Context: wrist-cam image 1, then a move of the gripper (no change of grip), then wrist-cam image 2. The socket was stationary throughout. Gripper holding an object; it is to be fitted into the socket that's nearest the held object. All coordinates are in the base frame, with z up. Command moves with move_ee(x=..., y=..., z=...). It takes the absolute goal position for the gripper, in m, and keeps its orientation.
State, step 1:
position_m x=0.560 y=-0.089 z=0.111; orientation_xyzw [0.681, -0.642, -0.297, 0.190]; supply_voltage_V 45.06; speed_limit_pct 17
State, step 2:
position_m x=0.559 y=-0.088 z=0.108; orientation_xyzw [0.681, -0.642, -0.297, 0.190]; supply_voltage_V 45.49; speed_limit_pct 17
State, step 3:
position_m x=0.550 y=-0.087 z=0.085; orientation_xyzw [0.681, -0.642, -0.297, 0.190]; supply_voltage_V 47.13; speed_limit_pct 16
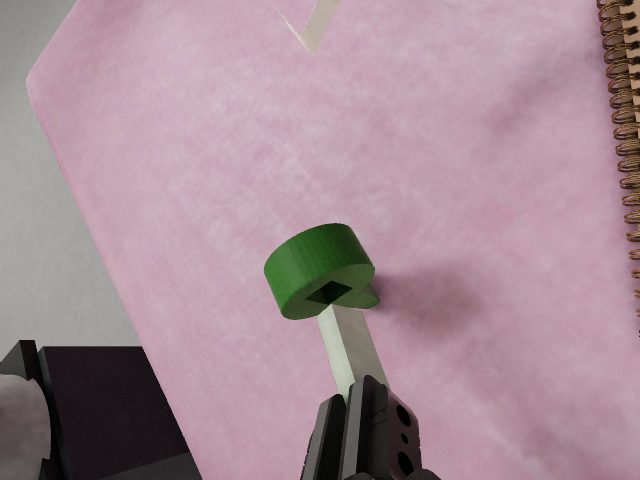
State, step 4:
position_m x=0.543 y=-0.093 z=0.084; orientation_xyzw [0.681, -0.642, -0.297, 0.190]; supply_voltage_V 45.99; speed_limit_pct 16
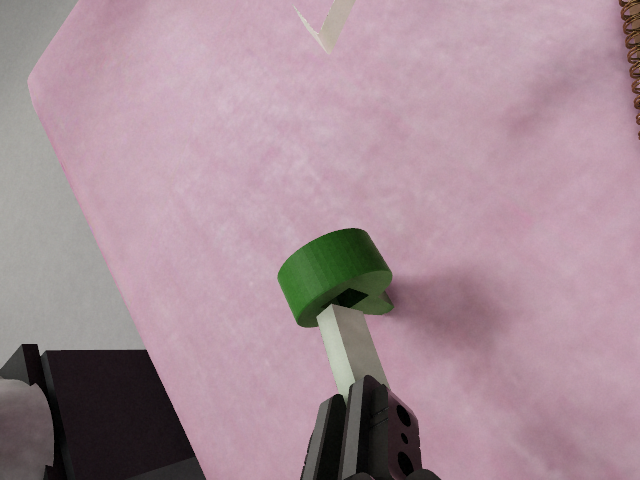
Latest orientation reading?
[0.681, -0.642, -0.297, 0.190]
